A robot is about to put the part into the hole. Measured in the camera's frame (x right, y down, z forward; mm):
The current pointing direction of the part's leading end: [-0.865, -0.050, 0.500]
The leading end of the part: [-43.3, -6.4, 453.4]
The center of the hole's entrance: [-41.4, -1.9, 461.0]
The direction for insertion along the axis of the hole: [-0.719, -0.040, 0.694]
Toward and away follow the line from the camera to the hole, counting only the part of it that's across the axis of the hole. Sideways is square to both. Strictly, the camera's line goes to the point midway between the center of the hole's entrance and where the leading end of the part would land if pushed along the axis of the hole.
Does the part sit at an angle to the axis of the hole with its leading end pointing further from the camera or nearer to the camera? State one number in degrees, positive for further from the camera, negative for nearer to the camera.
-14
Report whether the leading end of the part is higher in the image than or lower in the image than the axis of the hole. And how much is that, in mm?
Higher, 4 mm
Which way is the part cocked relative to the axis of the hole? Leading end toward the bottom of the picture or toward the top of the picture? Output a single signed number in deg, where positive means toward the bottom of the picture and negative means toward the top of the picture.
0
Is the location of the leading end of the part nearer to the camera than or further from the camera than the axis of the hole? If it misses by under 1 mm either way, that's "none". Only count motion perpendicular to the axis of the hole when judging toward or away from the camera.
Nearer
